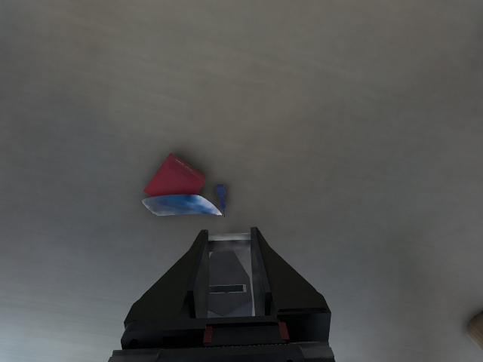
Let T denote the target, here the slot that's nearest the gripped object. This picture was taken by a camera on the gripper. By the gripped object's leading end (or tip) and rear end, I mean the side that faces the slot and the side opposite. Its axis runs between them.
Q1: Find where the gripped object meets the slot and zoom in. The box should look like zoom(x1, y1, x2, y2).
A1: zoom(180, 210, 290, 320)
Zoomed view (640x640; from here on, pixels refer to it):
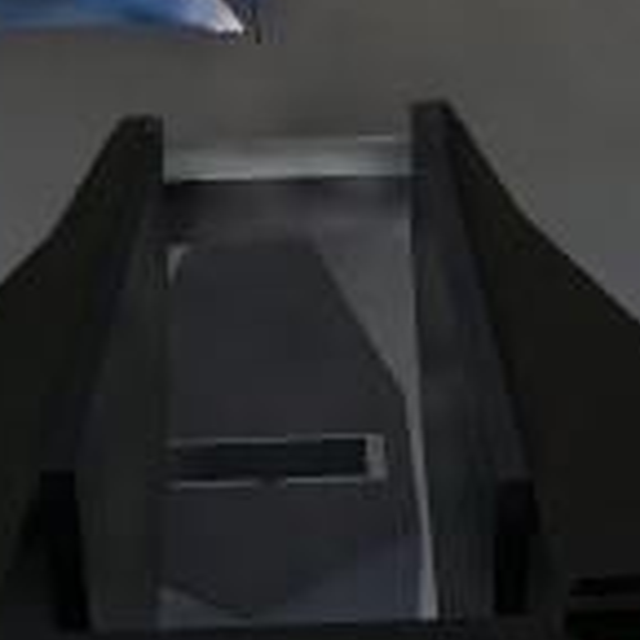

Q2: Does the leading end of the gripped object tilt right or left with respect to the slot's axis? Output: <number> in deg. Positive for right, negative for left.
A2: 1

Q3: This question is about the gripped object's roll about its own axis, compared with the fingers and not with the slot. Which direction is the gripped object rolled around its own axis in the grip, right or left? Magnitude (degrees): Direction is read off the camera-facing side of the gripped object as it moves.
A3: 0°

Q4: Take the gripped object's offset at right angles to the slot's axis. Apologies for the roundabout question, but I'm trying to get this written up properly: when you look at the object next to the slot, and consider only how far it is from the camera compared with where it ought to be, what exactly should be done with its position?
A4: Move it farther from the camera

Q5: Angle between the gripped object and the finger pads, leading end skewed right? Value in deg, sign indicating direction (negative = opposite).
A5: 0

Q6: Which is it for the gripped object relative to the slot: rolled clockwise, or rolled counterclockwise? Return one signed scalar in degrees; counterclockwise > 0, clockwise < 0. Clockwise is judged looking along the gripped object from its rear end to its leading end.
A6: -1

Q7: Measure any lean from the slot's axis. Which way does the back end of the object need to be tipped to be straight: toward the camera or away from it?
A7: The back end needs to be tipped away from the camera.

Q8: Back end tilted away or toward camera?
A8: toward
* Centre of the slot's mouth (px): (250, 461)
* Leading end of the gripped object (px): (295, 222)
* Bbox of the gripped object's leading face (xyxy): [167, 199, 422, 246]
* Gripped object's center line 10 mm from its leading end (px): (293, 164)
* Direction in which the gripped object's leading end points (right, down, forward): [-0.01, 0.82, 0.57]
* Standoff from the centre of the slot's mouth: 41.0 mm
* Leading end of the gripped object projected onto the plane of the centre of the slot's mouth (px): (296, 486)
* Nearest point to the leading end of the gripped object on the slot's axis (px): (245, 200)
